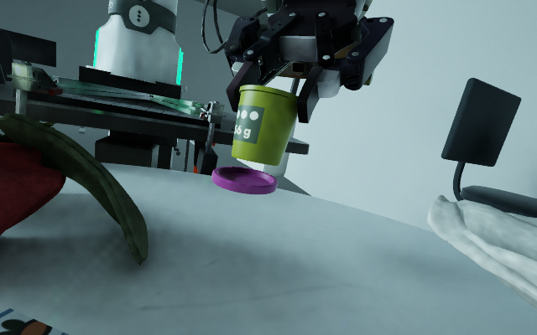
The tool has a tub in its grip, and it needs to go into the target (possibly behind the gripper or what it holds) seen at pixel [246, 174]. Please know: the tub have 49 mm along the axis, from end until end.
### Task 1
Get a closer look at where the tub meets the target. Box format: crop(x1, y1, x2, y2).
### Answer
crop(160, 40, 330, 210)
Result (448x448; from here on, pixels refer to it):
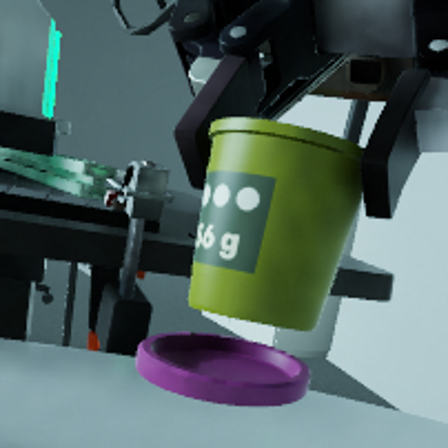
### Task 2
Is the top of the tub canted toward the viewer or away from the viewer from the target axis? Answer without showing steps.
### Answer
away
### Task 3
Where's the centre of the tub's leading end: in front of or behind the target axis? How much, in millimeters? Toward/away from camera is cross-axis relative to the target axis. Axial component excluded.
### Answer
Hard to tell from this view: probably between 5.0 mm in front and 6.0 mm behind. I'd look again from closer, or from another side.
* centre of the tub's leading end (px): x=252, y=318
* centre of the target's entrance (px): x=227, y=355
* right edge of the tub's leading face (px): x=316, y=331
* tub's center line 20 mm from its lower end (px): x=266, y=248
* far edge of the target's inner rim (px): x=230, y=338
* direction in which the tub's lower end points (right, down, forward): [-0.20, 0.98, 0.08]
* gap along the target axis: 12.3 mm
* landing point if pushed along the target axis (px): x=244, y=359
